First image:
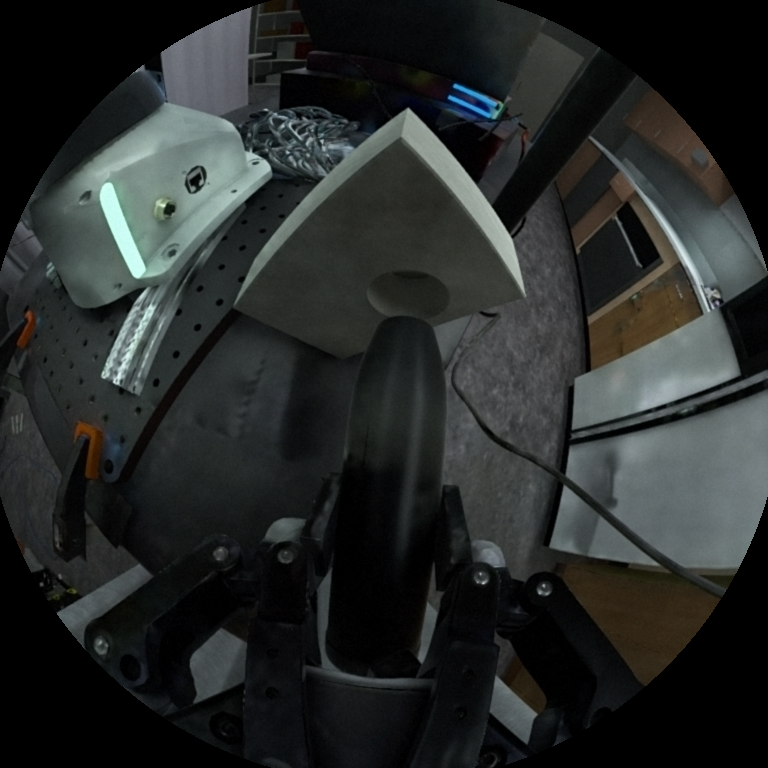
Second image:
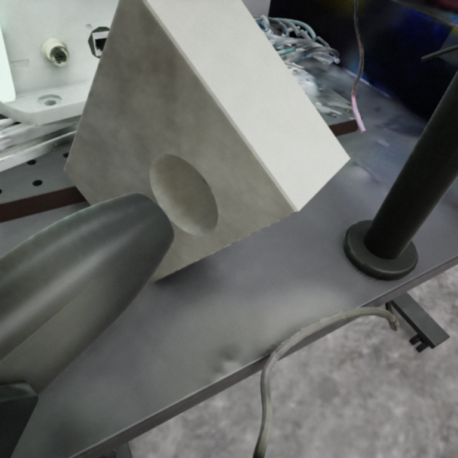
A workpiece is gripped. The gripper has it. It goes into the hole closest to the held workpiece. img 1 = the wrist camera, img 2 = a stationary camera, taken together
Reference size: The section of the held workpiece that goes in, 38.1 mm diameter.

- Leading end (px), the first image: (405, 327)
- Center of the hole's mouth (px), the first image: (408, 297)
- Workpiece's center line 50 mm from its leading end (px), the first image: (395, 443)
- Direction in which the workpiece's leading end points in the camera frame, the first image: [0.10, -0.96, 0.26]
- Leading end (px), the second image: (152, 217)
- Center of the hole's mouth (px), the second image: (182, 197)
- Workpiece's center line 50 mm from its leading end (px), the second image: (38, 309)
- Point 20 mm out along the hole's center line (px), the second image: (146, 222)
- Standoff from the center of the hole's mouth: 17 mm
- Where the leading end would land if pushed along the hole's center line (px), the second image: (181, 197)
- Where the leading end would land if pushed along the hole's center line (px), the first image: (407, 298)
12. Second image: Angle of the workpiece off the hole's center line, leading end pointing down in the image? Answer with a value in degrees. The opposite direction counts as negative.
-3.8
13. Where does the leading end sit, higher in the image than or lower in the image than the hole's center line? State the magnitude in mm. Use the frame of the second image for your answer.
0 mm
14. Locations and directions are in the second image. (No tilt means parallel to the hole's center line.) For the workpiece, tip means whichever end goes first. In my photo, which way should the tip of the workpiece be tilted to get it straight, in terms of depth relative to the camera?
Away from the camera
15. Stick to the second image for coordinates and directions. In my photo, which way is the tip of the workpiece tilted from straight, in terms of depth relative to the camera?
Toward the camera
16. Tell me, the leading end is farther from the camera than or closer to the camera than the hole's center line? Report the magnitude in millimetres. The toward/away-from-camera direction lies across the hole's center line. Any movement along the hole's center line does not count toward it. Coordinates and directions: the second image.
0 mm
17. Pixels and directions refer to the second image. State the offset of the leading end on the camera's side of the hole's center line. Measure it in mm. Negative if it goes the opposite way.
0
